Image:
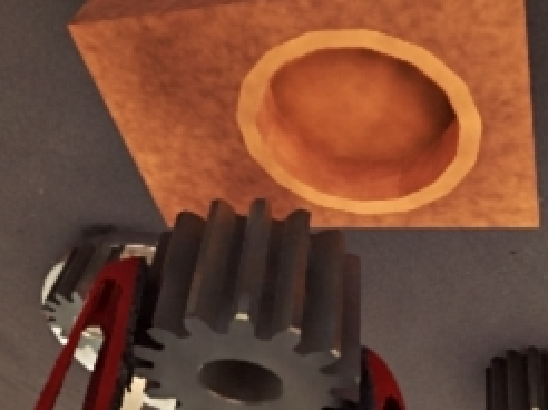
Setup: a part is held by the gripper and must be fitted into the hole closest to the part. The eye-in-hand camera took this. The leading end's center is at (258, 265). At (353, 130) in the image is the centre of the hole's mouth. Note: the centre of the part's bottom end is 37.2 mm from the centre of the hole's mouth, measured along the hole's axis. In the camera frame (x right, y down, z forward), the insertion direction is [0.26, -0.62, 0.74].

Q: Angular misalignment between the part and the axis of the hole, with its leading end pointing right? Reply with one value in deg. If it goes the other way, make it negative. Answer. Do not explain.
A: -7
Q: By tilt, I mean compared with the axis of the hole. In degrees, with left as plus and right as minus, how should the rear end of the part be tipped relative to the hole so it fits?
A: +7°
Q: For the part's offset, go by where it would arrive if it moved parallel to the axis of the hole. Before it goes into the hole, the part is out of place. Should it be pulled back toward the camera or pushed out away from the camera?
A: Pulled back
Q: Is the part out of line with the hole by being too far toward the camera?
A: No
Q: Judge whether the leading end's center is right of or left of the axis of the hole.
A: Left
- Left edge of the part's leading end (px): (157, 246)
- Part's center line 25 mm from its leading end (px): (240, 381)
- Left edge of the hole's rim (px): (255, 105)
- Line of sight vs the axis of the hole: 42 degrees
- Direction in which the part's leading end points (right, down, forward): [0.15, -0.64, 0.76]
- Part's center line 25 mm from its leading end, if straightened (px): (224, 377)
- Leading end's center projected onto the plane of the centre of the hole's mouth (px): (294, 144)
